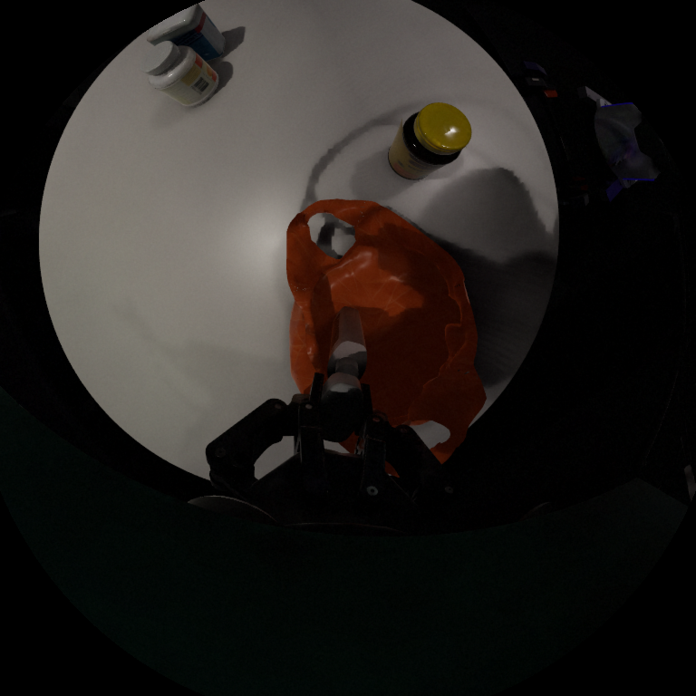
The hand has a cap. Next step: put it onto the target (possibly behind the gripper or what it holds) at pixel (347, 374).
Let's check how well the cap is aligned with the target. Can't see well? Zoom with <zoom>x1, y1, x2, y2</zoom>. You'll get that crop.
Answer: <zoom>280, 350, 390, 460</zoom>
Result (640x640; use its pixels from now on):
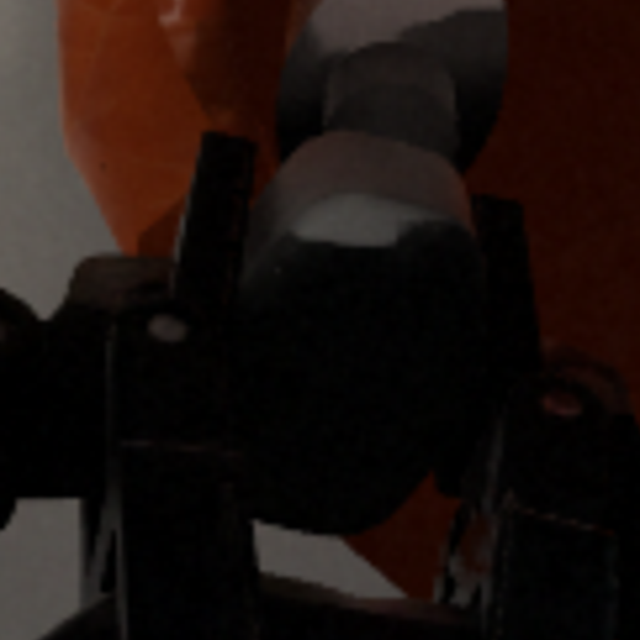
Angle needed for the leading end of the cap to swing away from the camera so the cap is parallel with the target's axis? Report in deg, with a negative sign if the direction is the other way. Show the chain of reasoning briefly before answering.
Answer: If it were straight, the cap would be seen about 38° from end-on
It's seen about 27° from end-on
Its tail end leans 38 - 27 = 11° nearer to the camera, so its leading end points further from the camera
Final answer: -11
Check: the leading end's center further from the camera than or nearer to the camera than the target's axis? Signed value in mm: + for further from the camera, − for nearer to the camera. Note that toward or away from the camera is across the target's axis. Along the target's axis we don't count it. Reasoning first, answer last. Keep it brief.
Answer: Leading end at (340, 299), target at (391, 140)
Gap along the axis ≈ 21.0 mm
Pushed straight on, it lands at (343, 206)
Its miss has a component of 66.1 px further from the camera
Scale that way ≈ 6.12 px/mm
Offset = 66.1 / 6.12 = 10.8 mm
Final answer: 10.8
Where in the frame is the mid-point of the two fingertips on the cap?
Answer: (345, 223)
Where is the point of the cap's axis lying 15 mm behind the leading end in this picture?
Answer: (344, 355)
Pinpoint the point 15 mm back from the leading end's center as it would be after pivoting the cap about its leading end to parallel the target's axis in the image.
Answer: (338, 375)
